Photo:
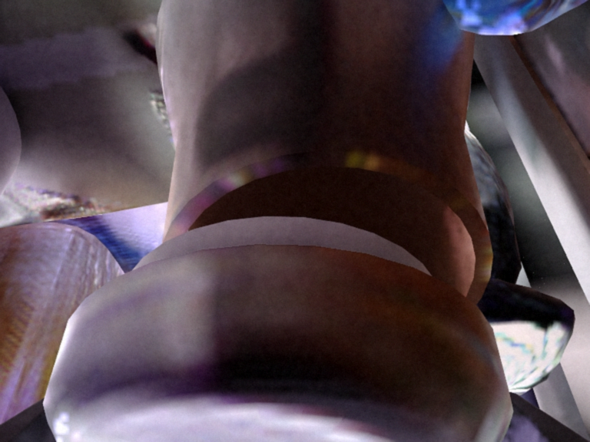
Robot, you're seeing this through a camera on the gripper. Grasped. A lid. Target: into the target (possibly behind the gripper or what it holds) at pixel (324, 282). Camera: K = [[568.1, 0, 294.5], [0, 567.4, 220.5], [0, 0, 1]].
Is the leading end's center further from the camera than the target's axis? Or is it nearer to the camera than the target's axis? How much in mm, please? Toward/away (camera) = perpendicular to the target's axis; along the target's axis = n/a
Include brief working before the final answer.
Leading end at (281,320), target at (324,282)
Gap along the axis ≈ 18.1 mm
Pushed straight in, it lands at (283,257)
Its miss has a component of 25.6 px nearer to the camera
Scale that way ≈ 2.78 px/mm
Offset = 25.6 / 2.78 = 9.2 mm
=> nearer, 9.2 mm

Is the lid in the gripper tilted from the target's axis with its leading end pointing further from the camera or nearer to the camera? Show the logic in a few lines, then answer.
If it were straight, the lid would be seen about 53° from end-on
It's seen about 59° from end-on
Its rear end leans 59 - 53 = 6° further from the camera, so its leading end points nearer to the camera
=> nearer

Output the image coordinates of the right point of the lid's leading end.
(439,319)

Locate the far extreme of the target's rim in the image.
(322,364)

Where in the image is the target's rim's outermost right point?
(473,280)

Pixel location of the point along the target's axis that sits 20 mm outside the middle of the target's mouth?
(328,352)

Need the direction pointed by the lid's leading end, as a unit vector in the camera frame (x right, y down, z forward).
[0.00, -0.75, 0.66]
